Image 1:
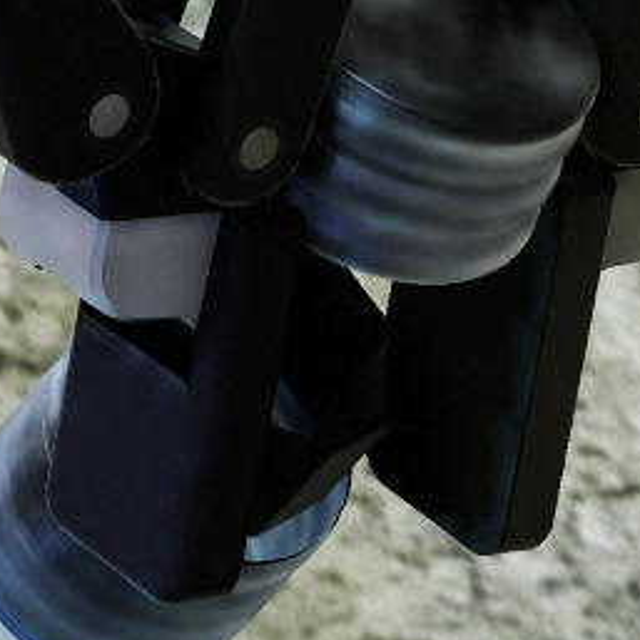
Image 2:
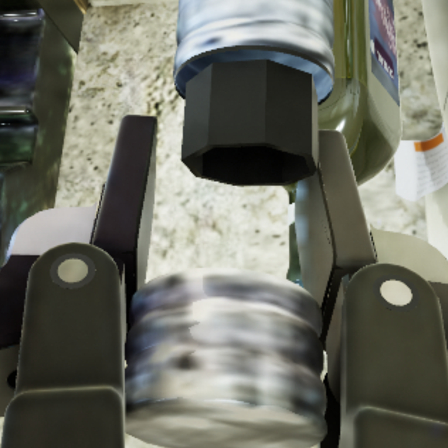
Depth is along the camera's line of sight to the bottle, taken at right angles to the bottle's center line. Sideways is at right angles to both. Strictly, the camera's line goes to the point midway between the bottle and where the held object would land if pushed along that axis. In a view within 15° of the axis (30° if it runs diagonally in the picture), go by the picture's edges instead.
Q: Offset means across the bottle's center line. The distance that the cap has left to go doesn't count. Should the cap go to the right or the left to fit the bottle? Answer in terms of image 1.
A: It should go to the right.
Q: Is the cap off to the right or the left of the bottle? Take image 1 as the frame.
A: It's off to the left.
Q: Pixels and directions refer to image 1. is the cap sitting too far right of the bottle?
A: no
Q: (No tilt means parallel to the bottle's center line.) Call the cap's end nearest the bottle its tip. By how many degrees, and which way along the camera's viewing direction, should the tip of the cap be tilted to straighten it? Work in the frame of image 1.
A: 8° away from the camera
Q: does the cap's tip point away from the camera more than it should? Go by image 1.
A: no
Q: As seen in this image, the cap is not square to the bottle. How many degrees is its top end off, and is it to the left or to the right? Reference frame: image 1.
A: 14 degrees, to the left
